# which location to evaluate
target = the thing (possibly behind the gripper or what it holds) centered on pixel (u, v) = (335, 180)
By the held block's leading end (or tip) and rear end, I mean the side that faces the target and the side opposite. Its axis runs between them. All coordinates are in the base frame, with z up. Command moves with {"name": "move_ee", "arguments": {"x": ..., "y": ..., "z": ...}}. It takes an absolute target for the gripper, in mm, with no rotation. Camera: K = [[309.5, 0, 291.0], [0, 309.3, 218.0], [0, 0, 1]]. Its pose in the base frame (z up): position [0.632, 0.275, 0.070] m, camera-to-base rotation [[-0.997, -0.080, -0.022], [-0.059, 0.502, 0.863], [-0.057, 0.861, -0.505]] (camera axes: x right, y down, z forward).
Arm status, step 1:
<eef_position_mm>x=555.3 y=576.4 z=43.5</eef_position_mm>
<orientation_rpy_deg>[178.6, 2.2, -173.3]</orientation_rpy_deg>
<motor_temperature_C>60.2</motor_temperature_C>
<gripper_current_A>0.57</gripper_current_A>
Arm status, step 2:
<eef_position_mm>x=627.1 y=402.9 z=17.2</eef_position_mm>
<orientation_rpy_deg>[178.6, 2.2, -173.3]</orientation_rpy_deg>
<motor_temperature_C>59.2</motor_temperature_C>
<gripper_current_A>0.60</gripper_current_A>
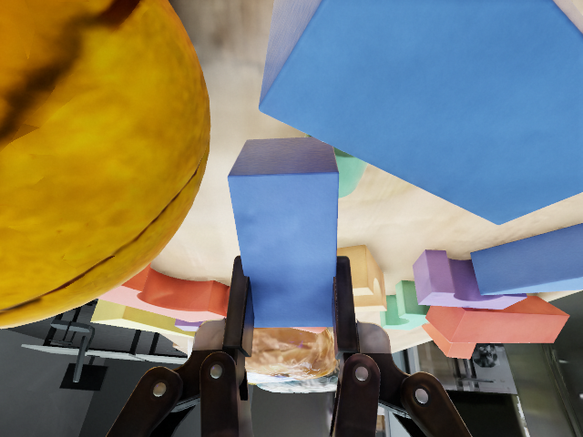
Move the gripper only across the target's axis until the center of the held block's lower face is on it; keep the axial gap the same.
{"name": "move_ee", "arguments": {"x": 606.0, "y": 402.8, "z": 17.2}}
